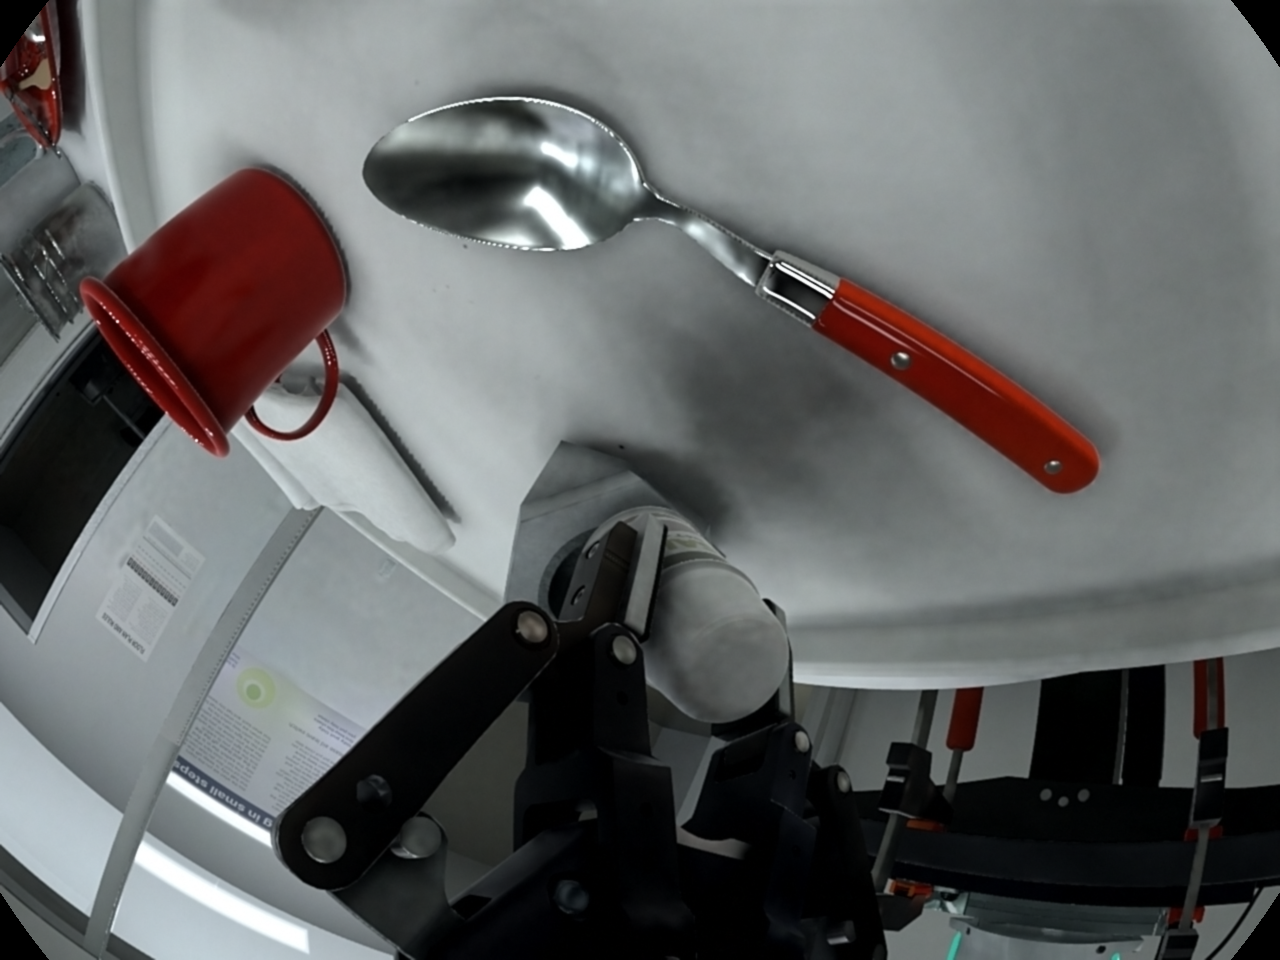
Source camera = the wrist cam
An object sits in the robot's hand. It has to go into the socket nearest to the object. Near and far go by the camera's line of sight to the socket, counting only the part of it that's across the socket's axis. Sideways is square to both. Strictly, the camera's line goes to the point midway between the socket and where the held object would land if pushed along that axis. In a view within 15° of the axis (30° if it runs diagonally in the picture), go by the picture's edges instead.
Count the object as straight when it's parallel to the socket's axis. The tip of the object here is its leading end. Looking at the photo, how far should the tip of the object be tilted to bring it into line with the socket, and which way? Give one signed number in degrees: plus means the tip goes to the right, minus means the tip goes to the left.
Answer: 2.9°
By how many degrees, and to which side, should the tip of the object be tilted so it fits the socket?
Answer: 2.9° to the right
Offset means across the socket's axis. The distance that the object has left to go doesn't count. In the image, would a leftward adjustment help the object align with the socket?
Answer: Yes
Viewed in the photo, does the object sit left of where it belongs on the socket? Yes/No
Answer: No
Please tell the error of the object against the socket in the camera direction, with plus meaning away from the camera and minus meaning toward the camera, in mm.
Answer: -5.2 mm
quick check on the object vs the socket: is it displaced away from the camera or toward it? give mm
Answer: toward the camera, 5.2 mm
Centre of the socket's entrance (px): [615, 598]
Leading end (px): [644, 573]
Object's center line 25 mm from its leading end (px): [668, 599]
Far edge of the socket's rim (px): [645, 648]
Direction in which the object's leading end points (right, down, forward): [-0.27, -0.14, 0.95]
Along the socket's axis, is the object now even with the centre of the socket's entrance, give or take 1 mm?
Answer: No
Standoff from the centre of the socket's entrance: 5.4 mm
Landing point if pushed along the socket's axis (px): [641, 568]
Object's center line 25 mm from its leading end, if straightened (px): [664, 601]
